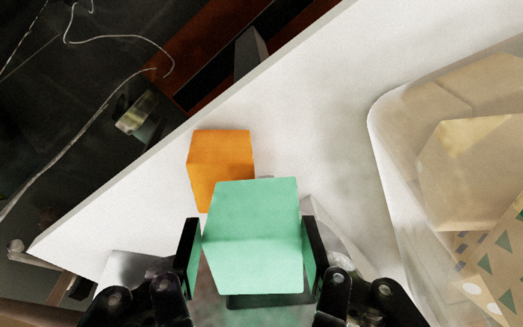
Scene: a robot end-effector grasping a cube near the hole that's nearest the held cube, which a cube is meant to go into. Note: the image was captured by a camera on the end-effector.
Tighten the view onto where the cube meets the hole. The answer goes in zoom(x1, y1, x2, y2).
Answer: zoom(160, 107, 380, 327)
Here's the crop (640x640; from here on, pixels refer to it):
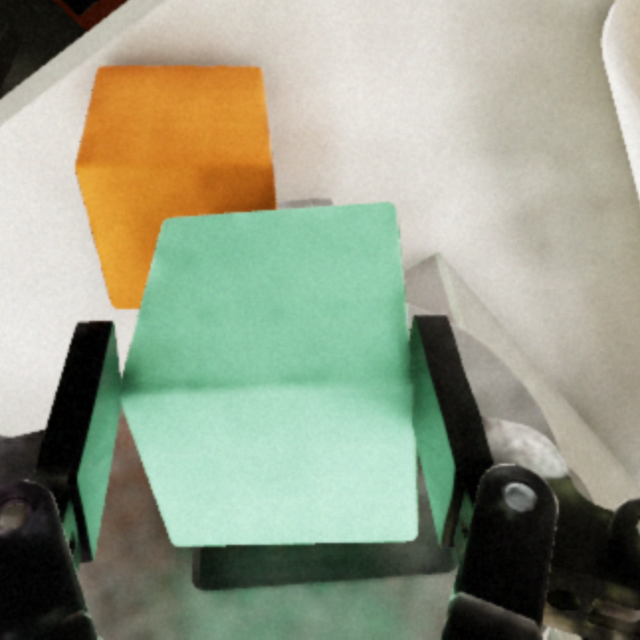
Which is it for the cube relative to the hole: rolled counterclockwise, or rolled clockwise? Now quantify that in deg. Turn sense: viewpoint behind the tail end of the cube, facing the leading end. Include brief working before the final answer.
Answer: Across its leading end, its midline runs from (188, 449) to (409, 441)
Matched to the hole, that would run from (187, 458) to (408, 432)
So it's rolled about 5° clockwise
Final answer: 5° clockwise
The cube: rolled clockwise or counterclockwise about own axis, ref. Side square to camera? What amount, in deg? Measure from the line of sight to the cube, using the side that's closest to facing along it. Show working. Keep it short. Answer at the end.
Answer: Across its leading end, its midline runs from (188, 449) to (409, 441)
Square to the camera, that would run from (188, 474) to (403, 416)
So it's rolled about 14° clockwise
Final answer: 14° clockwise
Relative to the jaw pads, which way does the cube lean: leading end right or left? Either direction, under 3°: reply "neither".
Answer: Right
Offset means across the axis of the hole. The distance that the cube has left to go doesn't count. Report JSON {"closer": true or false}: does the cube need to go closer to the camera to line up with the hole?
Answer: {"closer": true}
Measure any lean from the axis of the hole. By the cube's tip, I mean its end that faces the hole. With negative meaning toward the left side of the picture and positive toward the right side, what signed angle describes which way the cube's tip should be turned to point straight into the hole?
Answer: -4°
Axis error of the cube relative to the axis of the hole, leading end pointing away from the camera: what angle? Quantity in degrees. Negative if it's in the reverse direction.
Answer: -1
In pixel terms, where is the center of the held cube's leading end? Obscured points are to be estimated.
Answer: (297, 445)
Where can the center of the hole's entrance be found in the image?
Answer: (317, 467)
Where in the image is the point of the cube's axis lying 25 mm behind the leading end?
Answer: (283, 387)
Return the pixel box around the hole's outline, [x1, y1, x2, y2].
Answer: [189, 367, 462, 592]
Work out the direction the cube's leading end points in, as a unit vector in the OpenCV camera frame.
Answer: [0.14, 0.79, 0.60]
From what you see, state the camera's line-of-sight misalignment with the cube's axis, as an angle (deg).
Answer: 34
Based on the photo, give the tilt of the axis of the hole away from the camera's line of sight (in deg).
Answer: 31
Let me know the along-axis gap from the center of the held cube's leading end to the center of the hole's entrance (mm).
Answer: 5.3
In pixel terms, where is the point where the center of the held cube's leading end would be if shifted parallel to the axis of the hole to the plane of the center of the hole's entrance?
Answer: (298, 456)
